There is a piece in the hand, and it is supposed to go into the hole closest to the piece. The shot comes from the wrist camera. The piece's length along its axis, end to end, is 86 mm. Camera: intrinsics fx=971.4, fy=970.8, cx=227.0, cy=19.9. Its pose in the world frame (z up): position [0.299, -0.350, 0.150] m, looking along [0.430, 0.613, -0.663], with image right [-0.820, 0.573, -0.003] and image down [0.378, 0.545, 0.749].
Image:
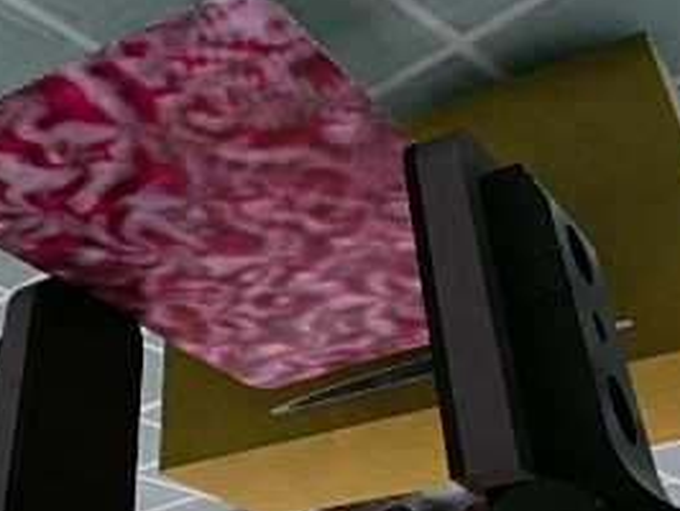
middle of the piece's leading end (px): (408, 350)
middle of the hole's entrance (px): (435, 364)
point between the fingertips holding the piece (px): (254, 262)
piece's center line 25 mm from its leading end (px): (329, 293)
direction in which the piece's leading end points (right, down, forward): [0.58, 0.54, 0.61]
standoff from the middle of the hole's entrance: 9 mm
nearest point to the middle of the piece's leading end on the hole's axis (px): (410, 346)
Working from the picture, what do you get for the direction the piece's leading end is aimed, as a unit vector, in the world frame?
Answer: [-0.01, 1.00, 0.00]
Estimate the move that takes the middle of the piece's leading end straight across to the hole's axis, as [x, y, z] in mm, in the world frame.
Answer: [-0.4, 0.0, -0.6]
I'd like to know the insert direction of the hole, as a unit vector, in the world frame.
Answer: [0.00, 1.00, 0.00]
